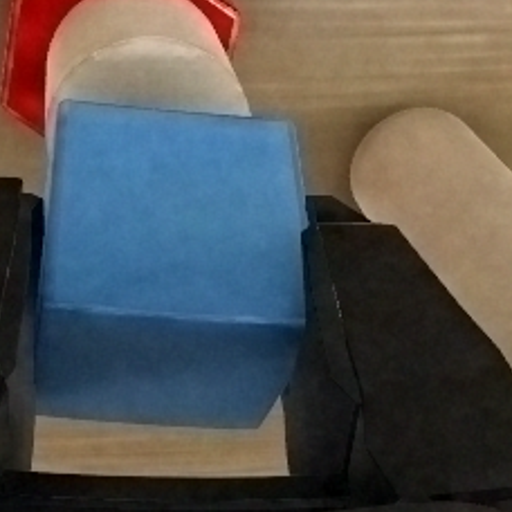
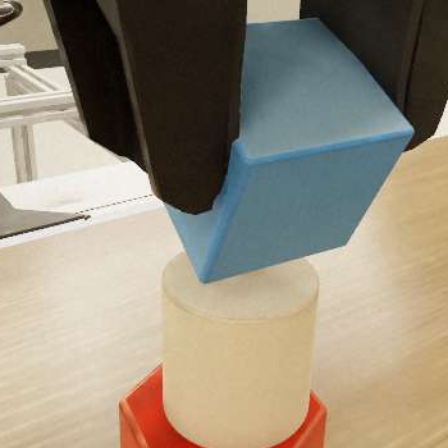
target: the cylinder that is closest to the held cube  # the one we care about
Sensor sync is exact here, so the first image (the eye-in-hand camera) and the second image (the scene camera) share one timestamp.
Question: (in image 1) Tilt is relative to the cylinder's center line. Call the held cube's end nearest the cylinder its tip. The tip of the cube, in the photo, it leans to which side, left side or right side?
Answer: right
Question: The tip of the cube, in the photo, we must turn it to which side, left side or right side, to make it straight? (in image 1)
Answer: left
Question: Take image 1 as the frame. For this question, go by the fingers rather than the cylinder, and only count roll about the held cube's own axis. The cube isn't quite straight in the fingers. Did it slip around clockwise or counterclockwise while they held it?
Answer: It slipped around clockwise, 7 degrees.
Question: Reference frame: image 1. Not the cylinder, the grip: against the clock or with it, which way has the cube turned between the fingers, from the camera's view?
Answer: with
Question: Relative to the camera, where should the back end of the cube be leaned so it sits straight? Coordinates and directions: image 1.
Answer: Toward the camera
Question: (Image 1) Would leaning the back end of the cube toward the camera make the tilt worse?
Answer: No
